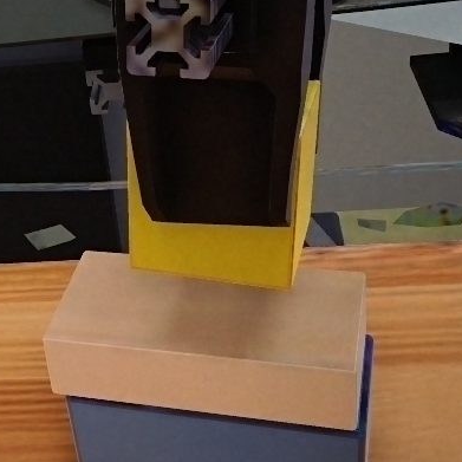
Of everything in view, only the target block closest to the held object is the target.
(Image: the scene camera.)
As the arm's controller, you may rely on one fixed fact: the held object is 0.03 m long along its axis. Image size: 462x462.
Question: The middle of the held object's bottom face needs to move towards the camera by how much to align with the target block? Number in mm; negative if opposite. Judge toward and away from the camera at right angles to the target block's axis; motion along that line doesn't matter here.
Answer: -1.4
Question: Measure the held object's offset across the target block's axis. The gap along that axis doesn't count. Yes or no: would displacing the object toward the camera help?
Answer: No
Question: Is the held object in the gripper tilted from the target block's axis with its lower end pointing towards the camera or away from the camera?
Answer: Towards
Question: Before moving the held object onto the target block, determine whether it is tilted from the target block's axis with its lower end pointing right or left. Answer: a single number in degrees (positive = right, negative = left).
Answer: -5.5
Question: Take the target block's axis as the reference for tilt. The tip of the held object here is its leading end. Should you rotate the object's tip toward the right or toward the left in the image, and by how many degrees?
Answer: Toward the right, 5.5°
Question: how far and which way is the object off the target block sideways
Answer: 4.3 mm right
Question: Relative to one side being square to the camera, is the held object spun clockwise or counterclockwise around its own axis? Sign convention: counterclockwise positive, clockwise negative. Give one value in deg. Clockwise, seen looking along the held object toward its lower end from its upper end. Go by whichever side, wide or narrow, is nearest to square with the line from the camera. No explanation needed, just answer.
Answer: -10.2
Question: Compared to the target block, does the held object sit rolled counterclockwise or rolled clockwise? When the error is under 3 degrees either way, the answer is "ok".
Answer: ok
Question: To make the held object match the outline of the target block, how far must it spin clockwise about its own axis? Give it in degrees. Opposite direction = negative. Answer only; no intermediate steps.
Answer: -0.7
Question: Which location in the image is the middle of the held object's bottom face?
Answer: (223, 245)
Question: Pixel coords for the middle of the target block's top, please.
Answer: (205, 303)
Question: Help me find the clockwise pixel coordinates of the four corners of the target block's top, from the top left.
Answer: (83, 248), (367, 270), (357, 372), (40, 338)
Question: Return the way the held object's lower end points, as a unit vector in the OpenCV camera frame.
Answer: [0.03, 0.90, 0.43]
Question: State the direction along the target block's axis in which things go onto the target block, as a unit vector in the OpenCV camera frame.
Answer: [0.13, 0.83, 0.54]
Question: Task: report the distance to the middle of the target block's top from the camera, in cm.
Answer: 19.6 cm
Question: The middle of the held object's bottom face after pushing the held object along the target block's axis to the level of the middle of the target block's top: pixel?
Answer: (227, 307)
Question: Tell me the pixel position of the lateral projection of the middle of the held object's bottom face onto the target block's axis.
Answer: (199, 242)
